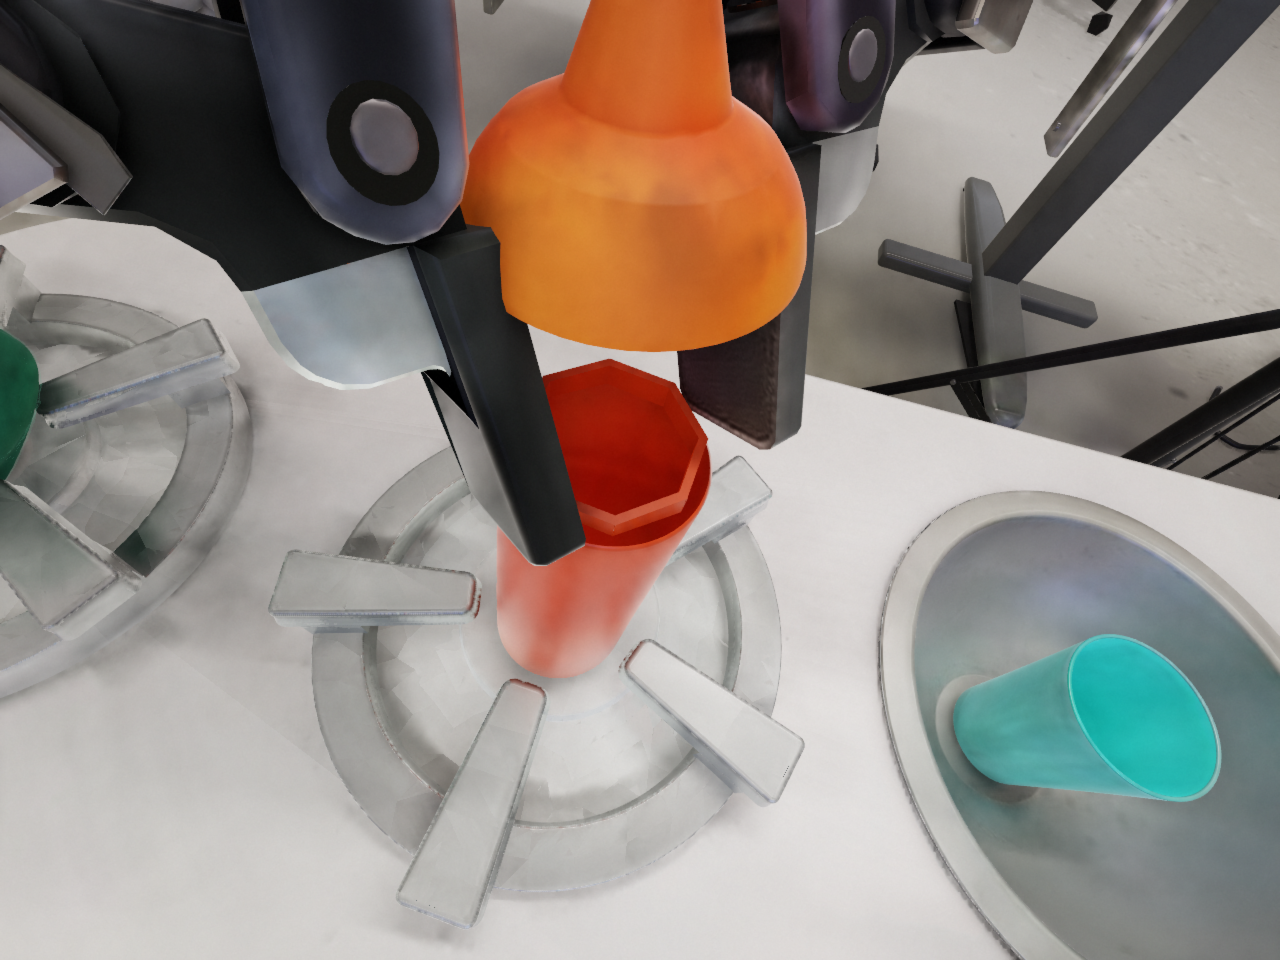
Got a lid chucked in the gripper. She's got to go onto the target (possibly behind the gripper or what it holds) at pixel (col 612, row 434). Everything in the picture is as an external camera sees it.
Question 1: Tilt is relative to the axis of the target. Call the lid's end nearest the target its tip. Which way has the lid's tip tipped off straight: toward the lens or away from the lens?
Toward the lens, by 5°.

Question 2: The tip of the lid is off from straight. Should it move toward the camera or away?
away

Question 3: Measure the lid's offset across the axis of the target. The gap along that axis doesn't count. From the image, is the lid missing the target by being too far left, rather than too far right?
Yes

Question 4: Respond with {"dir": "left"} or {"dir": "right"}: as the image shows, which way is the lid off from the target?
{"dir": "left"}

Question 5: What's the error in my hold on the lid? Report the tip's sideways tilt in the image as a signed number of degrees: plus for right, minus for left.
5°

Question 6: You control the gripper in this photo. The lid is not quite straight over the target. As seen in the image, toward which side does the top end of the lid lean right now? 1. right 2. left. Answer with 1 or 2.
2

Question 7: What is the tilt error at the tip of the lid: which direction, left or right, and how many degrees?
Right, 5°

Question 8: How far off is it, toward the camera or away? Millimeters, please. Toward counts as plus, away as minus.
-2.6 mm
